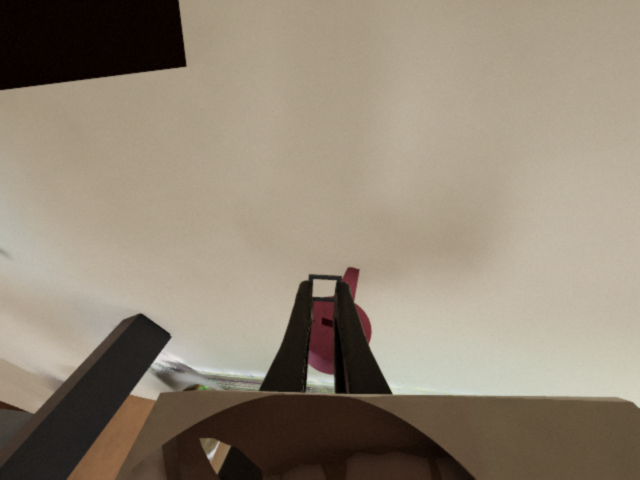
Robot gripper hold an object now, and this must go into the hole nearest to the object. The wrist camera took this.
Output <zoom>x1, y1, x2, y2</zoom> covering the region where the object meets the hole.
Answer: <zoom>240, 230, 380, 370</zoom>
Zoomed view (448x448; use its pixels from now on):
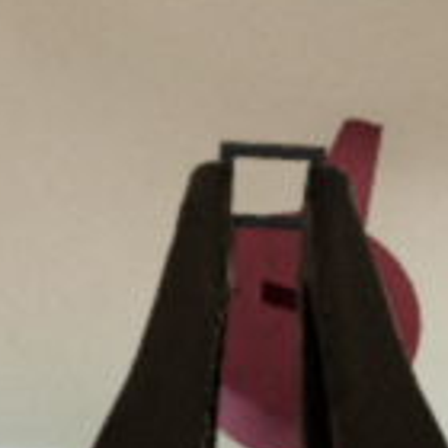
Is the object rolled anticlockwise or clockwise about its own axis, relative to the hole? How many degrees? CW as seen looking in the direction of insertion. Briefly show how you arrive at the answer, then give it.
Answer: Across its leading end, its midline runs from (217, 223) to (312, 228)
Matched to the hole, that would run from (220, 211) to (311, 240)
So it's rolled about 17° anticlockwise
Answer: Anticlockwise, 17°
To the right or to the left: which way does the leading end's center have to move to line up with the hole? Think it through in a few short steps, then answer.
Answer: Leading end at (265, 225), hole at (304, 303)
Gap along the axis ≈ 35.0 mm
Pushed straight in, it lands at (252, 353)
Its miss has a component of 45.2 px to the left
Scale that way ≈ 5.69 px/mm
Offset = 45.2 / 5.69 = 7.9 mm
Answer: Right
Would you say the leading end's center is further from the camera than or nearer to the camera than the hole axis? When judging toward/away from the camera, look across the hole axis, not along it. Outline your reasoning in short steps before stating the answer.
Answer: Leading end at (265, 225), hole at (304, 303)
Gap along the axis ≈ 35.0 mm
Pushed straight in, it lands at (252, 353)
Its miss has a component of 56.9 px nearer to the camera
Scale that way ≈ 5.07 px/mm
Offset = 56.9 / 5.07 = 11.2 mm
Answer: Nearer
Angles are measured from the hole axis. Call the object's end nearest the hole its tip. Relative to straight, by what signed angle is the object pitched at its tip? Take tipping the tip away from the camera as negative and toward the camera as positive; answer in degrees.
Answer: -6°
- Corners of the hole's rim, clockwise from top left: (262, 279), (354, 308), (348, 329), (254, 299)
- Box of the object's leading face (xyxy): [217, 220, 312, 231]
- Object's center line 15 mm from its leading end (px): (271, 165)
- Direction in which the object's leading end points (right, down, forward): [-0.05, 0.70, 0.71]
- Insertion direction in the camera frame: [-0.06, 0.77, 0.64]
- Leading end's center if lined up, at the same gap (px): (324, 175)
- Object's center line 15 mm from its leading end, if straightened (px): (272, 156)
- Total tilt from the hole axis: 6°
